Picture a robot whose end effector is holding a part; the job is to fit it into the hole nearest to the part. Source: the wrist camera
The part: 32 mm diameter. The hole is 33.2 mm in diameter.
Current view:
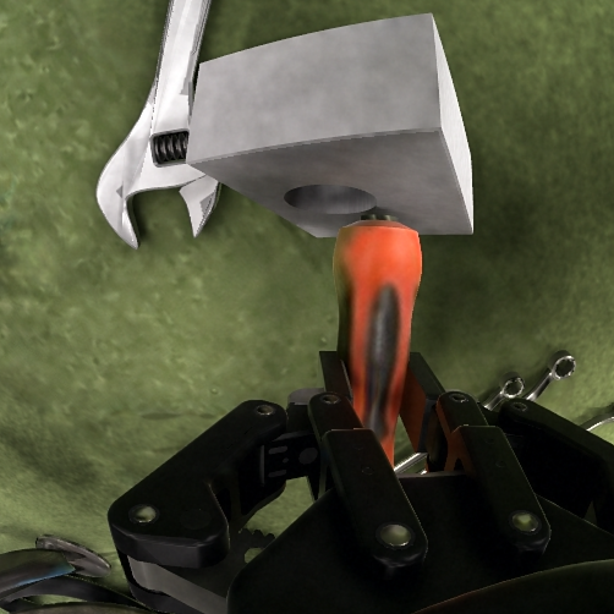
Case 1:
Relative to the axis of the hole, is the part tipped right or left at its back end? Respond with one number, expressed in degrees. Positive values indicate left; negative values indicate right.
0

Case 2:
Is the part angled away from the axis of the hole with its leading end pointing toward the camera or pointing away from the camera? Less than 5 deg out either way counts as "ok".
toward

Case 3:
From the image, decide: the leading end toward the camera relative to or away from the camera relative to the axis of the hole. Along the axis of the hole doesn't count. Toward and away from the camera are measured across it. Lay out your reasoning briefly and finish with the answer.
Leading end at [378, 217], hole at [330, 200]
Gap along the axis ≈ 4.4 mm
Pushed straight in, it lands at [378, 205]
Its miss has a component of 3.1 px away from the camera
Scale that way ≈ 0.85 px/mm
Offset = 3.1 / 0.85 = 3.6 mm
=> away

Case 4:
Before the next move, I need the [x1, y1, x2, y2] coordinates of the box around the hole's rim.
[284, 184, 377, 213]

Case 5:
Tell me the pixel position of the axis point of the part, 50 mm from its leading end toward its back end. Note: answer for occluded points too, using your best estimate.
[372, 355]

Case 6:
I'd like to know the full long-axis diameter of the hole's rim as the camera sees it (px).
94 px

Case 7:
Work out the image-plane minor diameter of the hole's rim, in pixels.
29 px

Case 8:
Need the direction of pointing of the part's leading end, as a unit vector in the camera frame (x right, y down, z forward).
[0.03, -0.99, -0.13]

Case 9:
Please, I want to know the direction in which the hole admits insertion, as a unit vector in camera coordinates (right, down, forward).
[0.06, -1.00, 0.02]
